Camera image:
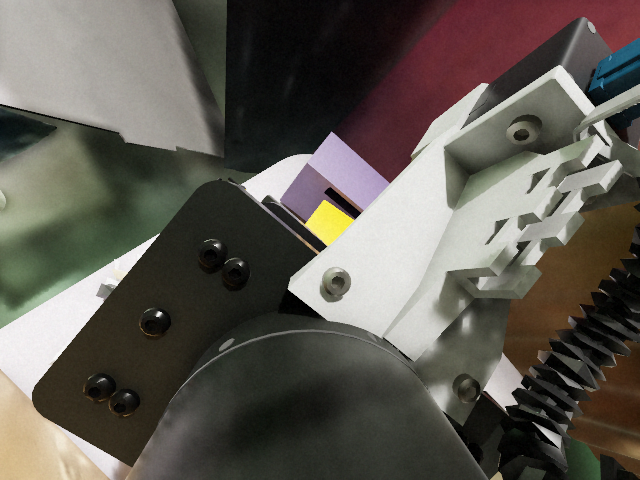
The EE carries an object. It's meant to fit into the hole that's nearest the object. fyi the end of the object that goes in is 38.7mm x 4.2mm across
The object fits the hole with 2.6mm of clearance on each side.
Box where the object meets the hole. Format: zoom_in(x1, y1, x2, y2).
zoom_in(290, 150, 400, 260)
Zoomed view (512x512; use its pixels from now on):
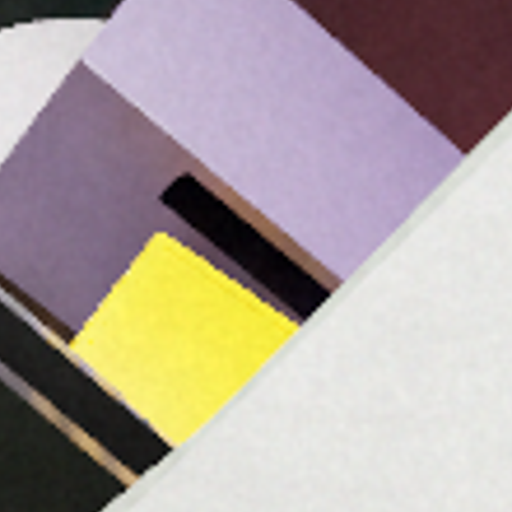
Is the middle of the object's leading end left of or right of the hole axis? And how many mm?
left, 0.1 mm
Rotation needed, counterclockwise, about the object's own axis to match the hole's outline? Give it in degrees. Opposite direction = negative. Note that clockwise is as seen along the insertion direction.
-12
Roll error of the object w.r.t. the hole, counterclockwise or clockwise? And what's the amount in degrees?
counterclockwise, 12 degrees
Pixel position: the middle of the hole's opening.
(276, 272)
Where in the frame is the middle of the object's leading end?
(257, 303)
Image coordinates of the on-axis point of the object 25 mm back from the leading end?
(180, 416)
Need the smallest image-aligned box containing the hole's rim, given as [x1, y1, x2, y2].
[156, 169, 395, 365]
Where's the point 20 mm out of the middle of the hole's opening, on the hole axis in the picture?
(224, 361)
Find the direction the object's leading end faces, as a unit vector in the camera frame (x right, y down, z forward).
[0.50, -0.71, 0.50]
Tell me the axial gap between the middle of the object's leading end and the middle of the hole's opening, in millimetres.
7.2 mm
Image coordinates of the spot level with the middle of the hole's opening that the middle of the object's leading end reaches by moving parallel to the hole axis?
(274, 272)
